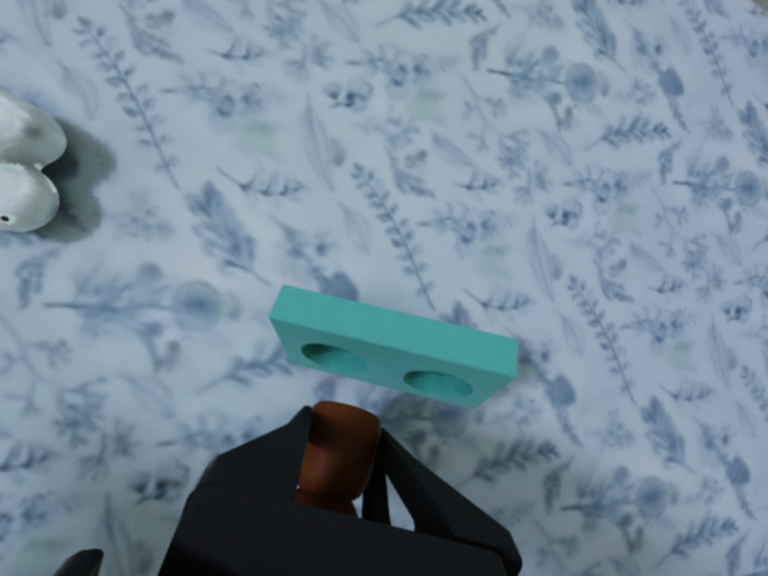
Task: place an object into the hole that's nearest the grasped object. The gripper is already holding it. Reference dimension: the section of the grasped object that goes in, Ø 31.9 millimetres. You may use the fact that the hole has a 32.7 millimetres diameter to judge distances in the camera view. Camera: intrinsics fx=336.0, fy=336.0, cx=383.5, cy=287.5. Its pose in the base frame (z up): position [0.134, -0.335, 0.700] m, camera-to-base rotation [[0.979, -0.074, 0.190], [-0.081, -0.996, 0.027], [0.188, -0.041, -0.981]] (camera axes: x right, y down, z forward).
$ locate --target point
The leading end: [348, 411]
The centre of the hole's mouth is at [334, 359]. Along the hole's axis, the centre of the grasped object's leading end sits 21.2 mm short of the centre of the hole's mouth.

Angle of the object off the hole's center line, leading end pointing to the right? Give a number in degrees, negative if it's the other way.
0

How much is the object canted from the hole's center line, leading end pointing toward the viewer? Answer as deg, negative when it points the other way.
0

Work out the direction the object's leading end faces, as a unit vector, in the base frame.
[0.38, 0.81, -0.45]

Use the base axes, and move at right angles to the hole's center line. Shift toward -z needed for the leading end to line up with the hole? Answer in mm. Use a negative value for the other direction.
2.1

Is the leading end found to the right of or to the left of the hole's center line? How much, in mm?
13.0 mm right

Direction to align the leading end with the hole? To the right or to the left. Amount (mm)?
13.0 mm left

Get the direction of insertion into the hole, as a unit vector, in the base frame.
[0.38, 0.81, -0.45]
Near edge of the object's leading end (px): [351, 404]
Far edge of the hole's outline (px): [332, 369]
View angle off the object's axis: 79°
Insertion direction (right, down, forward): [0.22, -0.82, 0.53]
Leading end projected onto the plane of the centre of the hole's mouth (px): [360, 366]
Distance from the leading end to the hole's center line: 13.1 mm
